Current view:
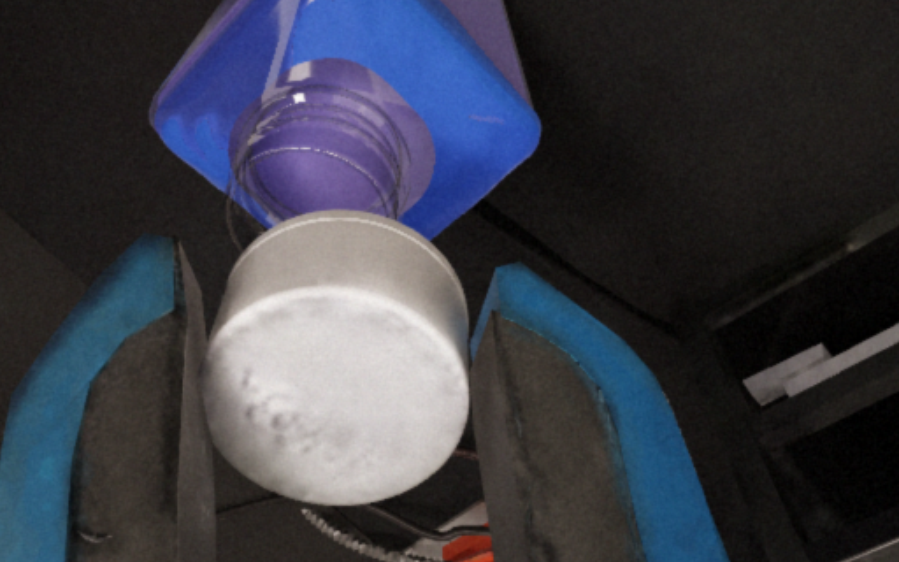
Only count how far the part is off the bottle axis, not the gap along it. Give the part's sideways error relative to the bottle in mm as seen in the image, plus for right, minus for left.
+9.4 mm
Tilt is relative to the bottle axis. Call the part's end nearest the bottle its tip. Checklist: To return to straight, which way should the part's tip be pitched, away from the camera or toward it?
The tip should be pitched 5.4° toward the camera.
